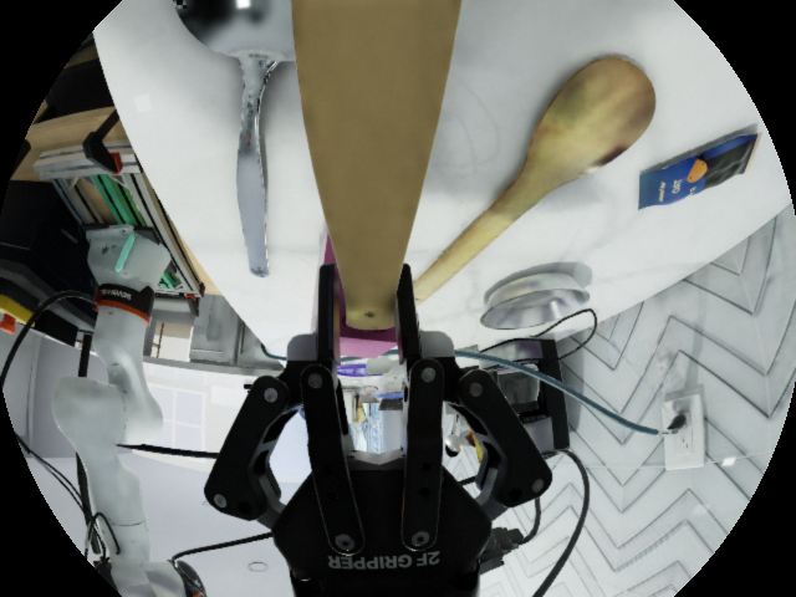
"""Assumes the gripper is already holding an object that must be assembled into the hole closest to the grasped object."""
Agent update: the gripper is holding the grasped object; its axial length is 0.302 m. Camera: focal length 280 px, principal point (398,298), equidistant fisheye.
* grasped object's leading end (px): (370,324)
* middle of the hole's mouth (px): (366,323)
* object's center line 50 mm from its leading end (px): (370,284)
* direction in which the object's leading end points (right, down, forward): [-0.08, 0.37, 0.92]
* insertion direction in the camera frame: [-0.38, 0.38, 0.84]
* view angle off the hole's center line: 24°
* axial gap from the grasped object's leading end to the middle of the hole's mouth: 9.9 mm
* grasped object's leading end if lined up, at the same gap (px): (371,317)
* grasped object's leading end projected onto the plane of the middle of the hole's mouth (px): (365,329)
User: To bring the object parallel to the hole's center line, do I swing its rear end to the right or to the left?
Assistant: right
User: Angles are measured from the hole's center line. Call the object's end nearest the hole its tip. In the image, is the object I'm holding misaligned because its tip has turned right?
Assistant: Yes
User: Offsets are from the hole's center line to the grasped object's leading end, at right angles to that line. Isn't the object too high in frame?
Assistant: No
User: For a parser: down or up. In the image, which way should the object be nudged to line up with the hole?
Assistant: up
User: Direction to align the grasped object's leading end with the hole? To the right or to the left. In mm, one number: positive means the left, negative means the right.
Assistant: -0.1
